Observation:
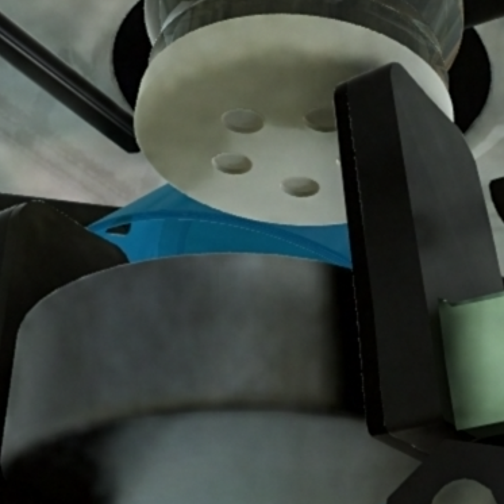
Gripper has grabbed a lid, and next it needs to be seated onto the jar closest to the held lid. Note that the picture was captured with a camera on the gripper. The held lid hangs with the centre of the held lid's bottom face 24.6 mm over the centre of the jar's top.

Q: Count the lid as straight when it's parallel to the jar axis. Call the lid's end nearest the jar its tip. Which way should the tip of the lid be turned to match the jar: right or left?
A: Right
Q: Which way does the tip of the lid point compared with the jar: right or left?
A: Left
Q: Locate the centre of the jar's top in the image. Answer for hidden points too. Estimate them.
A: [291, 152]
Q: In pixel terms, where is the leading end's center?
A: [226, 342]
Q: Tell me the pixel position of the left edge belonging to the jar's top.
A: [131, 136]
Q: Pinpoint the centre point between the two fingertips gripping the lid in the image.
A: [221, 165]
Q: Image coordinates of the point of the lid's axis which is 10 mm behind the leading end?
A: [226, 438]
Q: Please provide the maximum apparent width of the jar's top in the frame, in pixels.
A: 319
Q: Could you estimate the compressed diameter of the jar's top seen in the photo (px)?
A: 174
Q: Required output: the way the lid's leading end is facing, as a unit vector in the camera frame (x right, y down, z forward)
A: [-0.03, -0.79, 0.61]
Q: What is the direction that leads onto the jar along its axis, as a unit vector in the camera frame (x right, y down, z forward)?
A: [0.08, -0.79, 0.61]
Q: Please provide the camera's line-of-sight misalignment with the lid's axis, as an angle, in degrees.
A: 68
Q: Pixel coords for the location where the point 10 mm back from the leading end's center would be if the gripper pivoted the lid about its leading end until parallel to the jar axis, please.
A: [215, 438]
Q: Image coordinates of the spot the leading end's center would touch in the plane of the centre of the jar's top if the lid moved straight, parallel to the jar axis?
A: [248, 150]
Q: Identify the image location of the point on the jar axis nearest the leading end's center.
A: [275, 346]
